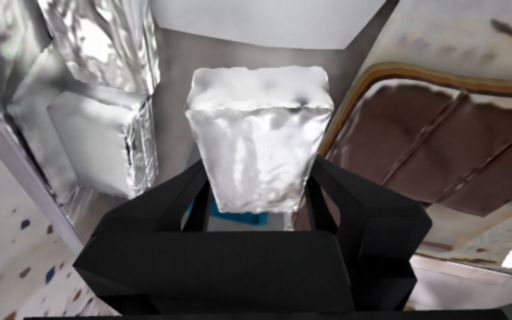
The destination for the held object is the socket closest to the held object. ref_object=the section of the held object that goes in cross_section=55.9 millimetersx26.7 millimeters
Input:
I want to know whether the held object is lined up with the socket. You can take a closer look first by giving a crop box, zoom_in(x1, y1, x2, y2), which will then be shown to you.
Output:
zoom_in(90, 0, 360, 270)
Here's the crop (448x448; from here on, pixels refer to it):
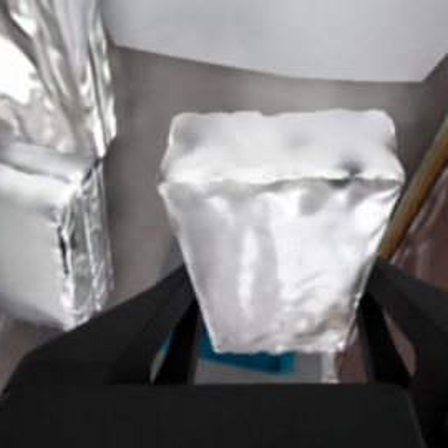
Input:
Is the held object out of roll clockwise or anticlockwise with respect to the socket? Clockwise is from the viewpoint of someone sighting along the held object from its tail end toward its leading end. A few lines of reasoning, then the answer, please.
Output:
Across its leading end, its midline runs from [216, 329] to [339, 330]
Matched to the socket, that would run from [217, 322] to [339, 336]
So it's rolled about 7° anticlockwise
Answer: Anticlockwise
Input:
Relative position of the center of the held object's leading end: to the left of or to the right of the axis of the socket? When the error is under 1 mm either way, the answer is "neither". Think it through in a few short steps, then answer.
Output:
Leading end at [278, 329], socket at [231, 336]
Gap along the axis ≈ 24.6 mm
Pushed straight in, it lands at [267, 357]
Its miss has a component of 41.3 px to the right
Scale that way ≈ 2.05 px/mm
Offset = 41.3 / 2.05 = 20.1 mm
Answer: Right
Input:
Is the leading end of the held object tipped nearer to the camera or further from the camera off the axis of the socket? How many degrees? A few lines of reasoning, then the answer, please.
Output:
If it were straight, the held object would be seen about 35° from end-on
It's seen about 24° from end-on
Its tail end leans 35 - 24 = 11° nearer to the camera, so its leading end points further from the camera
Answer: Further, 11°
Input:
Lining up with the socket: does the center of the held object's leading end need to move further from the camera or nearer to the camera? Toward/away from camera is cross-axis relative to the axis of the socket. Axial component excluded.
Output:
Further
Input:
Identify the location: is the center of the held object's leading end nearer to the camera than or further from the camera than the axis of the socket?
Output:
Nearer
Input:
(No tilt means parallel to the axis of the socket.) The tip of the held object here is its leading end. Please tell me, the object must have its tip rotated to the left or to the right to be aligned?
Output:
To the left.
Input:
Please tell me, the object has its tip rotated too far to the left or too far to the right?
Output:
Too far to the right.
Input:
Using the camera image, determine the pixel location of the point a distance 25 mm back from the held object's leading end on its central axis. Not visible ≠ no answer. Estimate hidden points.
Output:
[278, 303]
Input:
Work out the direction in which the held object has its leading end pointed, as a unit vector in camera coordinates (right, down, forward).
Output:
[0.00, 0.54, 0.84]
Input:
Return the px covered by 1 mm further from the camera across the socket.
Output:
1.7
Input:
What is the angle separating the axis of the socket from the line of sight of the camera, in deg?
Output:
33°
